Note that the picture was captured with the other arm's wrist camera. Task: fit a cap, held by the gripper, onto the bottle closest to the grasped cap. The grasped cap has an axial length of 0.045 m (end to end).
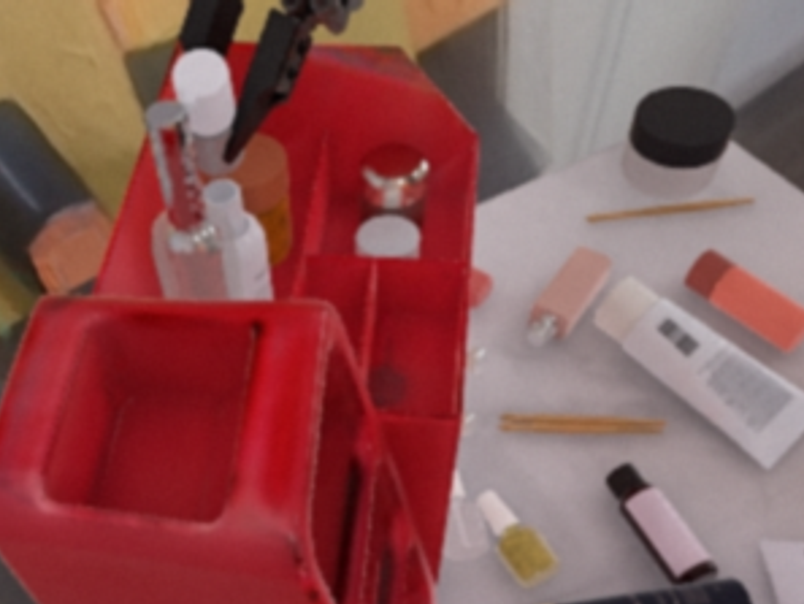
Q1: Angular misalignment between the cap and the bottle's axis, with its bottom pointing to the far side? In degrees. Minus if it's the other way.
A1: 16
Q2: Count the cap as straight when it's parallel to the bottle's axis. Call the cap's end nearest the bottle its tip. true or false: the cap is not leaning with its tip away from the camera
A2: false
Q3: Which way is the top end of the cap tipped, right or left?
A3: It's tipped left.
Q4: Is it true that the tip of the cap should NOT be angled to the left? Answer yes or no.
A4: no
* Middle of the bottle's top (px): (220, 192)
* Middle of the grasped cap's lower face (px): (218, 153)
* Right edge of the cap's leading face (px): (244, 148)
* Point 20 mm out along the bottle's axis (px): (213, 152)
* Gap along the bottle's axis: 21 mm
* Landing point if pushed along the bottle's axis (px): (225, 195)
